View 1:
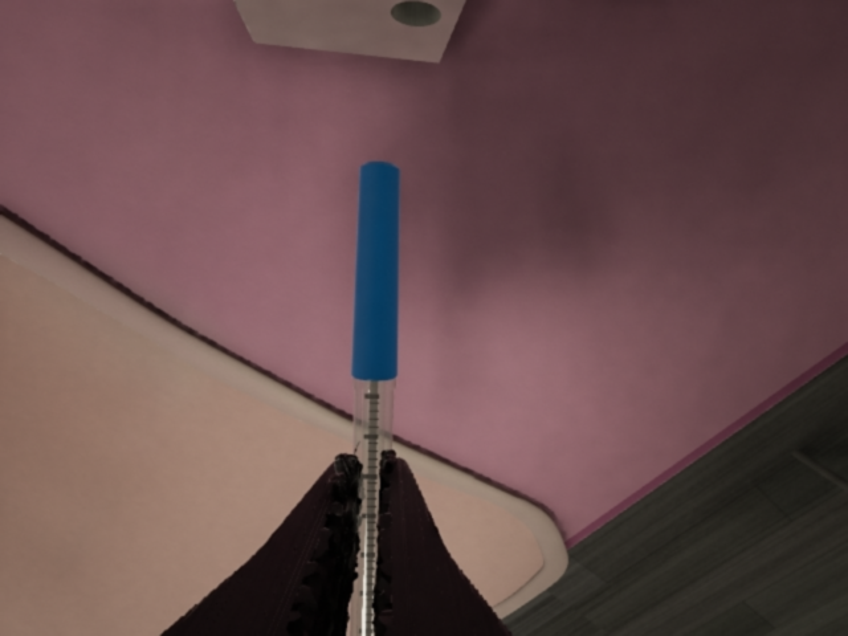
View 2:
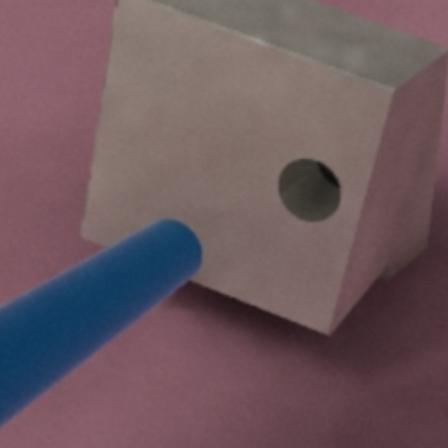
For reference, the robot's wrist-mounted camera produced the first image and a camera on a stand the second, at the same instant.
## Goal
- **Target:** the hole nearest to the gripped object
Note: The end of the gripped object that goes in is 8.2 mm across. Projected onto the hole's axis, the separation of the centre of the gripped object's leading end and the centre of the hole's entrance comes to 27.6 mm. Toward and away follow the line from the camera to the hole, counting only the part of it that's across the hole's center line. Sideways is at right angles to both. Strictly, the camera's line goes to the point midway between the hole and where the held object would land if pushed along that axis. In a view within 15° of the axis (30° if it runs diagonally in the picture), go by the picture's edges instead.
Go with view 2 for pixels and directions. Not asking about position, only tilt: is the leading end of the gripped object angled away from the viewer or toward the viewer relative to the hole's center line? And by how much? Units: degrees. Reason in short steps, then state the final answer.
Leading end at [174, 248]
30 mm back along its center line: [12, 355]
If it were straight, that would be at [8, 371]
The difference has a component of 13.5 px toward the viewer
At about 8.34 px/mm, that's 13.5 / 8.34 = 1.6 mm
Its rear end leans asin(1.6 / 30) = 3° that way, so its leading end points away from the viewer
Answer: away, 3°
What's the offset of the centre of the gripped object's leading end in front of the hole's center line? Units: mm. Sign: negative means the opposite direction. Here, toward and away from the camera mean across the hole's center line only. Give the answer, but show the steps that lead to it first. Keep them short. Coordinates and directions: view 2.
View 2: leading end at [174, 248], hole at [309, 190]
View 1: leading end at [379, 165], hole at [415, 14]
Let g be the gap along the axis, d the offset away from view 2's camera, and s the offset downward in view 2
s ≈ -4.7 mm
In view 2 it looks 16.3 mm out along the axis: 0.49 g + 0.87 d + 0.03 s = 16.3
In view 1 it looks 24.8 mm out along the axis: 0.91 g + 0.32 d + 0.27 s = 24.8
Solving: g = 27.4 mm, d = 3.4 mm
Answer: -3.4
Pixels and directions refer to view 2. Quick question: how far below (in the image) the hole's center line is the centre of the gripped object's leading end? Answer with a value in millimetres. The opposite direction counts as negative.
-4.7
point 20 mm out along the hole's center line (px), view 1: [410, 126]
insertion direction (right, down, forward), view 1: [0.05, -0.99, -0.13]
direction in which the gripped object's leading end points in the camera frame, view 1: [0.03, -1.00, -0.07]
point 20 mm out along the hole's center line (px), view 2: [246, 242]
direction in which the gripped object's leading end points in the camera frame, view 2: [0.21, -0.27, 0.94]
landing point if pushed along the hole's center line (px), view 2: [272, 176]
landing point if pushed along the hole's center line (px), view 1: [385, 10]
